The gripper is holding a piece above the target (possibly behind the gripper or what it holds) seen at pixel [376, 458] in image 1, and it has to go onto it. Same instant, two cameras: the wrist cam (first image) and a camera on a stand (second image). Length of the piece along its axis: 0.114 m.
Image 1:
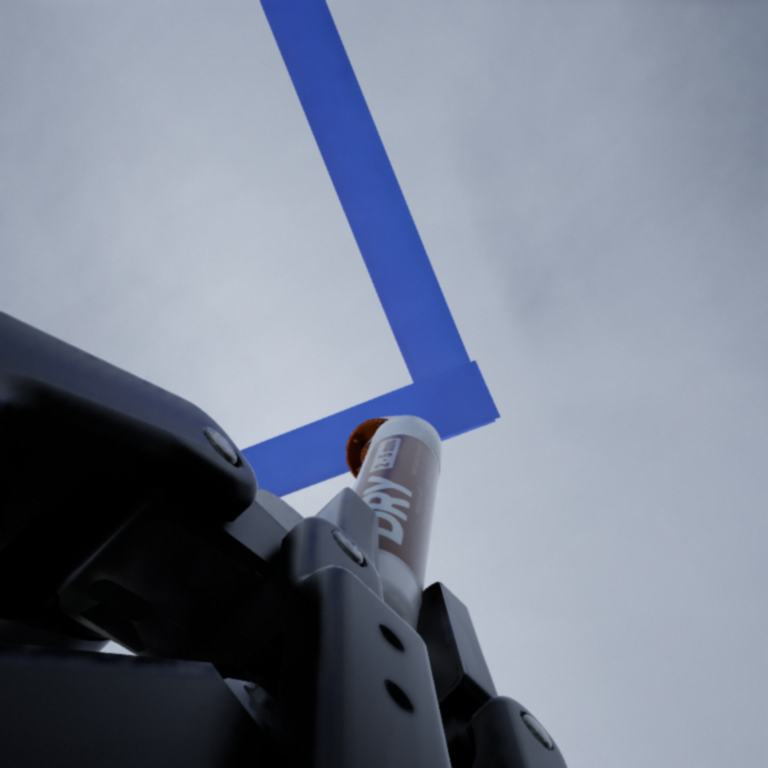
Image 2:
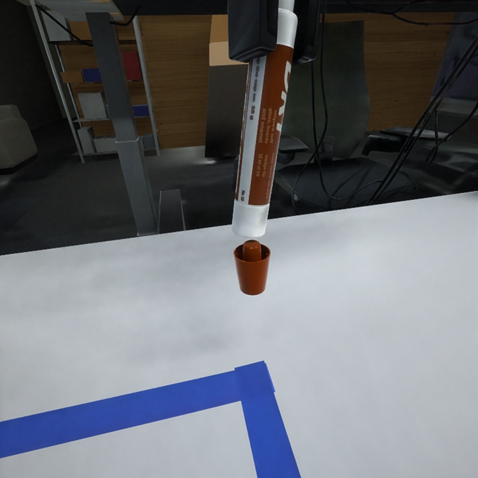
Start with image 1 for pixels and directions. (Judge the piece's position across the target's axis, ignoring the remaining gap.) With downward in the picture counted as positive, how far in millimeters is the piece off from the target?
-3.1 mm

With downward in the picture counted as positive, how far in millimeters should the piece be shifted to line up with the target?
+3.1 mm

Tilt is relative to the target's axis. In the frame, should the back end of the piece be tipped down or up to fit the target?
up

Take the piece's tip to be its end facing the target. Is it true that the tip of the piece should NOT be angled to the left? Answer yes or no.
yes

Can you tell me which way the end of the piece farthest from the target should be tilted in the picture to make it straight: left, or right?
Left
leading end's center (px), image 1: (406, 449)
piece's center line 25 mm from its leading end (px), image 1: (398, 482)
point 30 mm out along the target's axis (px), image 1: (347, 481)
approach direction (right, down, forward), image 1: [0.21, -0.09, 0.97]
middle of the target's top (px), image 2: (251, 243)
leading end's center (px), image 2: (248, 230)
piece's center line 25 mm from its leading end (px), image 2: (254, 184)
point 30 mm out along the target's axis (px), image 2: (250, 186)
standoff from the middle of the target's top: 2.6 mm
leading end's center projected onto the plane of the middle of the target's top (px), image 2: (248, 235)
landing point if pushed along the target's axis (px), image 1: (408, 447)
